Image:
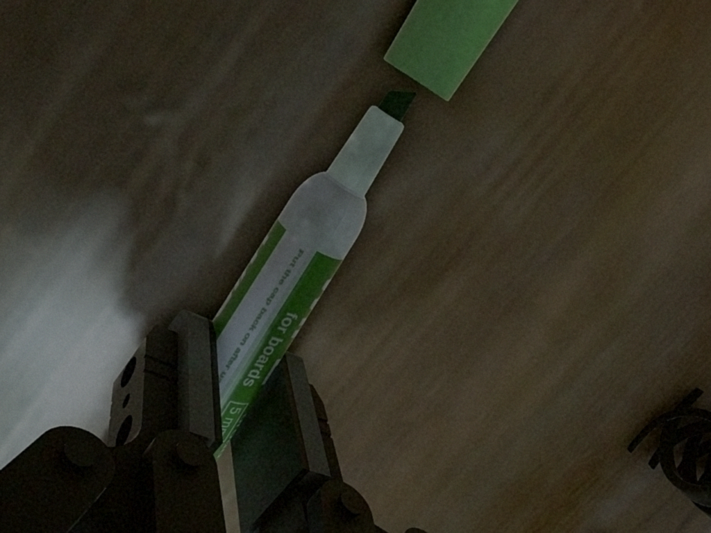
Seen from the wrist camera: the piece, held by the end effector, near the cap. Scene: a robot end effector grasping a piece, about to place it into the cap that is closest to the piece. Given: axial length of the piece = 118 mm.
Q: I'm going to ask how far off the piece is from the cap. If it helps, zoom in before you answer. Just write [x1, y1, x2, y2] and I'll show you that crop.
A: [310, 50, 520, 260]
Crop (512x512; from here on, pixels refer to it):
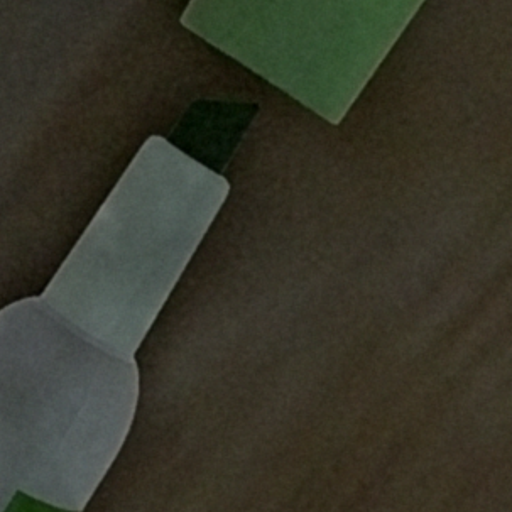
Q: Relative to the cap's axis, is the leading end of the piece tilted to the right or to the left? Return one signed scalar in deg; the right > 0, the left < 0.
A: 0
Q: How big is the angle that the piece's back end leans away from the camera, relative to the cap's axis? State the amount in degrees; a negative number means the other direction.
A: -1
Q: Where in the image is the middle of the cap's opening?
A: (258, 73)
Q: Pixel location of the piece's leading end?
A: (245, 95)
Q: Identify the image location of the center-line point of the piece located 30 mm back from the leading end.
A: (52, 400)
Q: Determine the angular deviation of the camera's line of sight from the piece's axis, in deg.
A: 89 degrees
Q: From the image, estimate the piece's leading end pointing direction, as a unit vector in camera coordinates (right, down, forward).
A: [0.53, -0.82, -0.22]
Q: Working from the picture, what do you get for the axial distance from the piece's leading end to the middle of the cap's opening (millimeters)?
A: 2.0 mm
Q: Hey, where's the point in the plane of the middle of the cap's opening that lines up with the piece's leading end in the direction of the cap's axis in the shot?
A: (258, 74)
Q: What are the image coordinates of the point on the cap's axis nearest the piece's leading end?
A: (244, 94)
